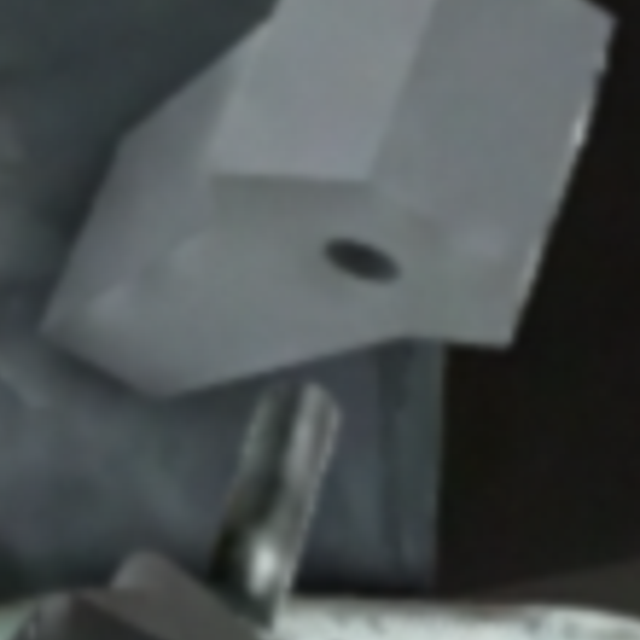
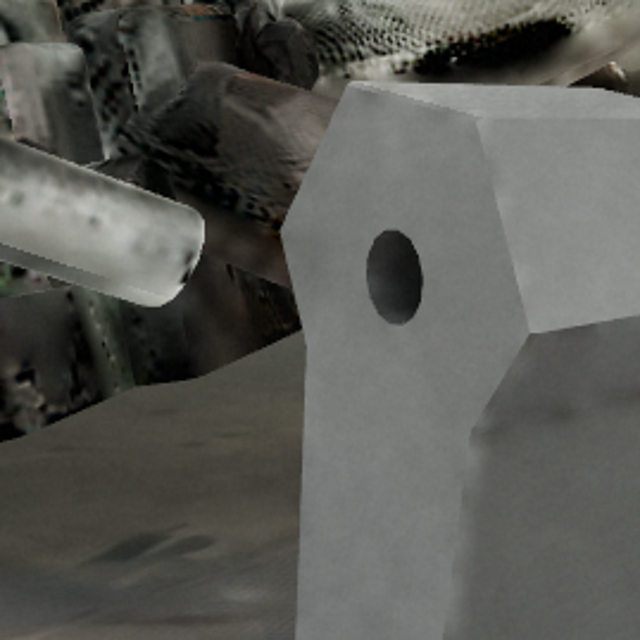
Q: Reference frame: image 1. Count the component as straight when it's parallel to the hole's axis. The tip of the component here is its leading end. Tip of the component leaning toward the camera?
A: No
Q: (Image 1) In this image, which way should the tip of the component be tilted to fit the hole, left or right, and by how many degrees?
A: Right, 3 degrees
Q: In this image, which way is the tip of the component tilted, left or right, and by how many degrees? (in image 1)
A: Left, 3 degrees
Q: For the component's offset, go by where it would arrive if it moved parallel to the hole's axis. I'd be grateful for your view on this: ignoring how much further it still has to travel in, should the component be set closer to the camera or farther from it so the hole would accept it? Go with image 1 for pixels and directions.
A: farther
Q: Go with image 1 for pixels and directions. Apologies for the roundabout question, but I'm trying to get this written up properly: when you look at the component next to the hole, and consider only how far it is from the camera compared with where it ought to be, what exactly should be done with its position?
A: Move it farther from the camera
